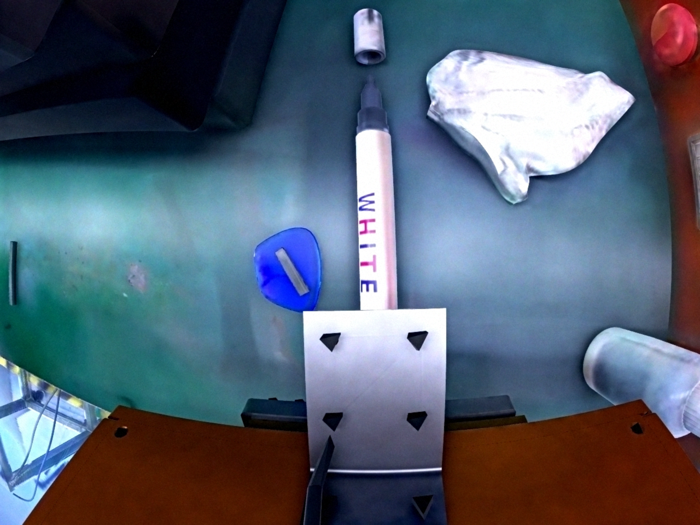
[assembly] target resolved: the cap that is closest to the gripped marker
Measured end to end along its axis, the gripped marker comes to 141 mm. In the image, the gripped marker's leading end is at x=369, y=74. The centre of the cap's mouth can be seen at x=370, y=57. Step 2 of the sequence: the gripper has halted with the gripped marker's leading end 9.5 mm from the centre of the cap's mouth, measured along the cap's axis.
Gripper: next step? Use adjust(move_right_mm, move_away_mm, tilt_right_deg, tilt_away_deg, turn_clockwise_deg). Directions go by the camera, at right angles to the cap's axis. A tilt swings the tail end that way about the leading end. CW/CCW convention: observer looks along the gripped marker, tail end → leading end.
adjust(0.6, -1.9, 0, 3, 0)
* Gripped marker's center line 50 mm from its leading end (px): x=374, y=168
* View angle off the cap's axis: 57°
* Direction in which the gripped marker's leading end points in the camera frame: [-0.03, -1.00, 0.03]
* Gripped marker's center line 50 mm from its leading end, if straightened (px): x=374, y=169
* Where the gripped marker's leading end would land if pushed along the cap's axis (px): x=369, y=59
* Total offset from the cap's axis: 2.0 mm
